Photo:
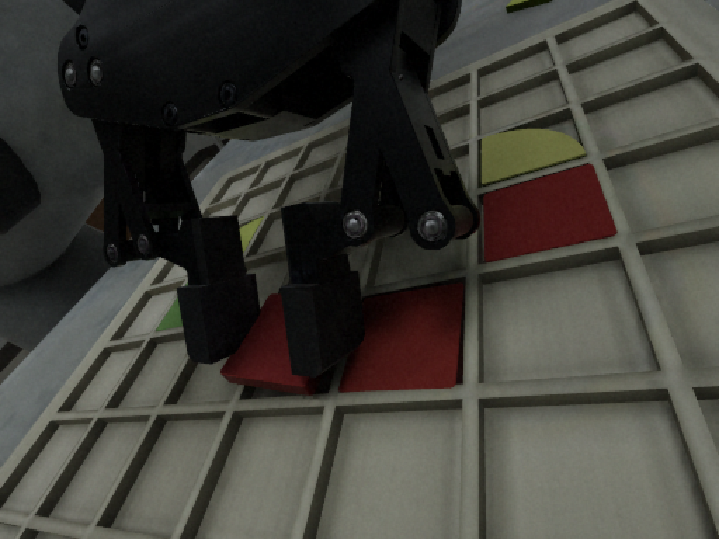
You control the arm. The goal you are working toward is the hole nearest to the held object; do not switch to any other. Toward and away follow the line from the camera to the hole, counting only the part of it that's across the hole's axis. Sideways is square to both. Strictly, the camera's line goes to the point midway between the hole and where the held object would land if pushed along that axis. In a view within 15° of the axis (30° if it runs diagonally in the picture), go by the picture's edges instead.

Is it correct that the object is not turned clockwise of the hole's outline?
No

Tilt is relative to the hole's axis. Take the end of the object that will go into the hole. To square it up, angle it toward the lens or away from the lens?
Toward the lens

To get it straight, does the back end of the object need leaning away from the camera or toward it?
Away from the camera

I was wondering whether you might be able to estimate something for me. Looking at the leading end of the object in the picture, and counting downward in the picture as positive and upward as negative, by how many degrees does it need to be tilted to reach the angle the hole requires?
-6°

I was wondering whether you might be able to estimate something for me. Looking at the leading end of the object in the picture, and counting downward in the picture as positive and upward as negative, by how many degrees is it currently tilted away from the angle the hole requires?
+6°
